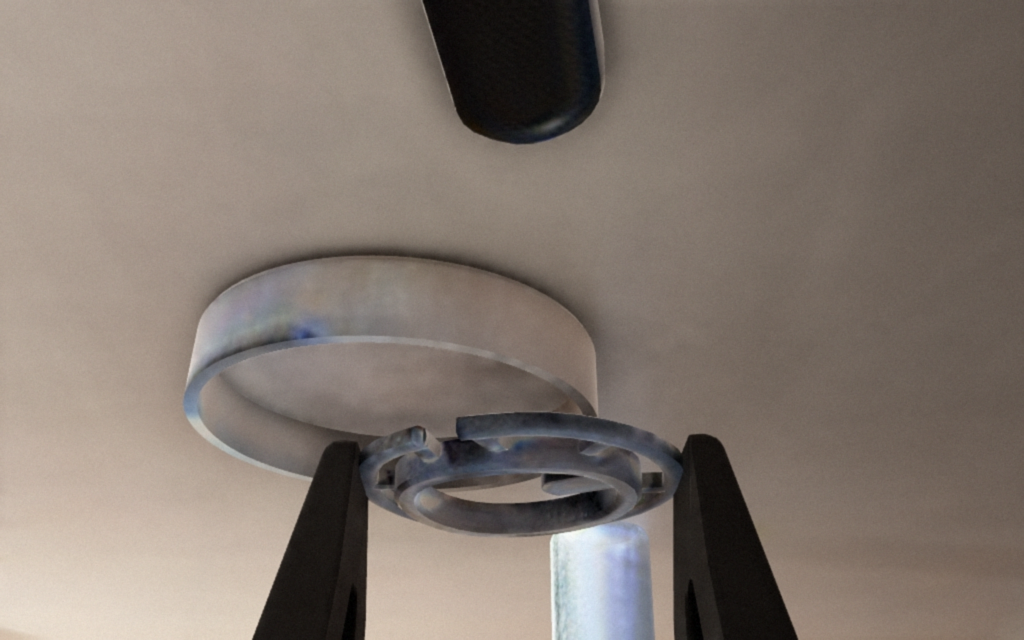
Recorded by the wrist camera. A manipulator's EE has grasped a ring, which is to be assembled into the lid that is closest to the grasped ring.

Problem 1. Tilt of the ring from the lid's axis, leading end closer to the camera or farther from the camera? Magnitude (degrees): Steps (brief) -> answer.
Leading end at (513, 468)
10 mm back along its center line: (513, 552)
If it were straight, that would be at (511, 551)
The difference has a component of 0.5 px farther from the camera
At about 2.51 px/mm, that's 0.5 / 2.51 = 0.2 mm
Its back end leans asin(0.2 / 10) = 1° that way, so its leading end points closer to the camera
Answer: Closer, 1 degree

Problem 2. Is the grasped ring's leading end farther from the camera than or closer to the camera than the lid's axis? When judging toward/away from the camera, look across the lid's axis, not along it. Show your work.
Leading end at (513, 468), lid at (393, 426)
Gap along the axis ≈ 3.4 mm
Pushed straight in, it lands at (514, 441)
Its miss has a component of 9.5 px farther from the camera
Scale that way ≈ 3.13 px/mm
Offset = 9.5 / 3.13 = 3.0 mm
Answer: Farther

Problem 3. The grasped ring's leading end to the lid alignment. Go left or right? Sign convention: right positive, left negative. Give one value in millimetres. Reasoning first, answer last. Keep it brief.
Leading end at (513, 468), lid at (393, 426)
Gap along the axis ≈ 3.4 mm
Pushed straight in, it lands at (514, 441)
Its miss has a component of 121.7 px right
Scale that way ≈ 8.53 px/mm
Offset = 121.7 / 8.53 = 14.3 mm
Answer: -14.3
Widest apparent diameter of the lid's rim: 385 px
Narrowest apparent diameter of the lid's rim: 144 px
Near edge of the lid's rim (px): (387, 341)
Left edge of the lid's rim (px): (198, 417)
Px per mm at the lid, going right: 8.6
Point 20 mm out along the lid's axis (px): (380, 598)
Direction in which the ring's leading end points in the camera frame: [0.00, -0.90, 0.43]
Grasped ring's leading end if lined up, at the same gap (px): (391, 453)
